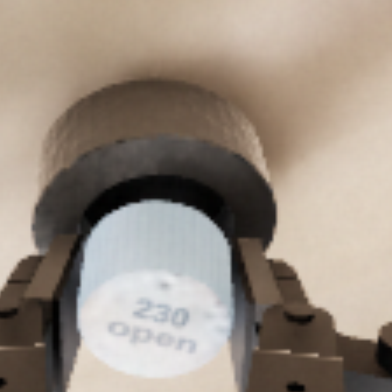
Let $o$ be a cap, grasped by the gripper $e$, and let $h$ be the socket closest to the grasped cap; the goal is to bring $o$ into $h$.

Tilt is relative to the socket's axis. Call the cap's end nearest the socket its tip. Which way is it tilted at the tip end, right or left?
right
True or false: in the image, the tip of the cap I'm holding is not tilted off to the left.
True
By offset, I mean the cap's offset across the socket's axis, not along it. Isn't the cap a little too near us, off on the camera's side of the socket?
No
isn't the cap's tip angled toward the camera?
no
